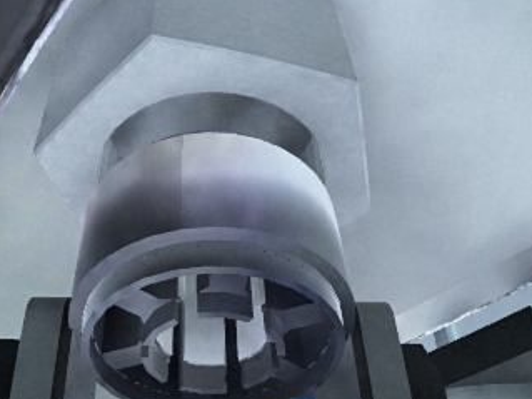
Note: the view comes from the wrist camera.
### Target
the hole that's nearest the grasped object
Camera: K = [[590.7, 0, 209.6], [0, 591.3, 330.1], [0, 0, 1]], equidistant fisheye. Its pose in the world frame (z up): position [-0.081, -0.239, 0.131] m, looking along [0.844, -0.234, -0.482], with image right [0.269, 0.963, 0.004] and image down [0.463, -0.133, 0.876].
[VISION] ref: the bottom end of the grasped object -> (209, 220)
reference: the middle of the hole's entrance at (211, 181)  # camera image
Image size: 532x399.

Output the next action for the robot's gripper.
Tilt the grasped object's back end 8° farther from the camera, pivoting on its leading end. Shift the grasped object 4.1 mm farther from the camera. Then push it straight in.

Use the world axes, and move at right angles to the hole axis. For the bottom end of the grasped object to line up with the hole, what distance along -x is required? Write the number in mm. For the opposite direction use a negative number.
-4.0

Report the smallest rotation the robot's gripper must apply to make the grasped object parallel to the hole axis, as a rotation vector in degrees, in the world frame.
[3, 7, 0]

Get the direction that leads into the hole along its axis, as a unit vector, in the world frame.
[0.00, 0.00, -1.00]

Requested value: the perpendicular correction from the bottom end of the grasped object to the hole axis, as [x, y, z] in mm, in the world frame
[4.0, -0.8, 0.0]
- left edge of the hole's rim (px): (97, 184)
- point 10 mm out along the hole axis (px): (211, 229)
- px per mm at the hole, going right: 6.1
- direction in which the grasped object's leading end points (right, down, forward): [-0.02, -0.80, 0.60]
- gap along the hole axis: 11.7 mm
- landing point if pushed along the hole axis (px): (209, 164)
